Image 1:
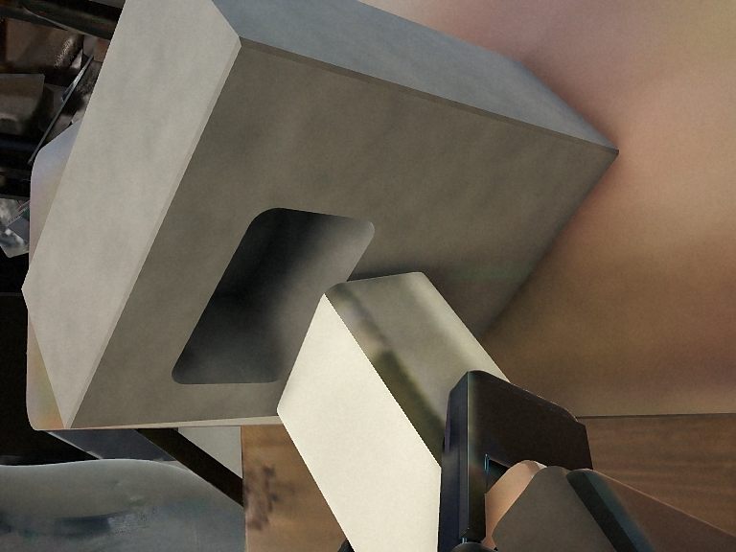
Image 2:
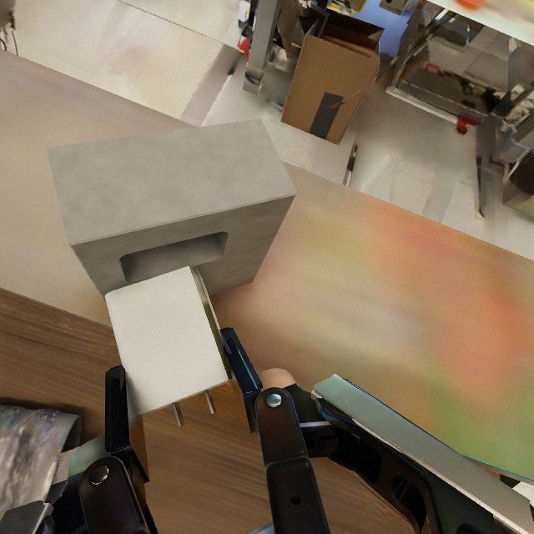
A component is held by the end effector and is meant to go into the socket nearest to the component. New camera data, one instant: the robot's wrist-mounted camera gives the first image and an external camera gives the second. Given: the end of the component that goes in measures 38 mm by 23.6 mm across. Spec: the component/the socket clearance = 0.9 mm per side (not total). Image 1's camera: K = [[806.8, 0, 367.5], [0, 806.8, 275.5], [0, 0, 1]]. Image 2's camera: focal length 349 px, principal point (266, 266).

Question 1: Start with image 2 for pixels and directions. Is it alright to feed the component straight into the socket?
No. Roll the component 12° clockwise, as seen from its tail end. Move the component 10.9 mm right and 21.3 mm towards the camera. Then slide it straight in.

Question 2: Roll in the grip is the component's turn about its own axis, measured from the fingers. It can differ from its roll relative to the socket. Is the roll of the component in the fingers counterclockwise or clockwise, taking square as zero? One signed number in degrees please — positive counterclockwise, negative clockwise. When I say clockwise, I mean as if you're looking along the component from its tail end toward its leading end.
9

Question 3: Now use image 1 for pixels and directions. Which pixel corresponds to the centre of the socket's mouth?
(272, 304)

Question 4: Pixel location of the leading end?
(347, 344)

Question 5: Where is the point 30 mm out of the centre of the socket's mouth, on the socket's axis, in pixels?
(351, 440)

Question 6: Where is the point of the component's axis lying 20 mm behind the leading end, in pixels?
(398, 423)

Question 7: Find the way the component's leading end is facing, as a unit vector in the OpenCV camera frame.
[-0.48, -0.66, 0.57]

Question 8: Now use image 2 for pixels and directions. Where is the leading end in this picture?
(156, 285)

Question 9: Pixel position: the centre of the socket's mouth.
(176, 257)

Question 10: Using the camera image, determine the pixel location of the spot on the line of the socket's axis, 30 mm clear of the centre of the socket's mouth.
(201, 330)

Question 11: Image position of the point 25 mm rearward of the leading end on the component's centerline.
(173, 340)

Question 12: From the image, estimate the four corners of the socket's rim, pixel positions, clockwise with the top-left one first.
(116, 256), (229, 228), (222, 258), (127, 284)

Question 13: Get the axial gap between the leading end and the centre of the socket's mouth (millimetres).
0.3 mm

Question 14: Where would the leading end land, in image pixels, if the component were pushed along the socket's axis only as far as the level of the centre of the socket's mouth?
(156, 284)

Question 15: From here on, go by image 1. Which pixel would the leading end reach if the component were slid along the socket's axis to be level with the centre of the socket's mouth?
(346, 343)

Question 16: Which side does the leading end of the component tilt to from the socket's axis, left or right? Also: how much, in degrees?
left, 1°
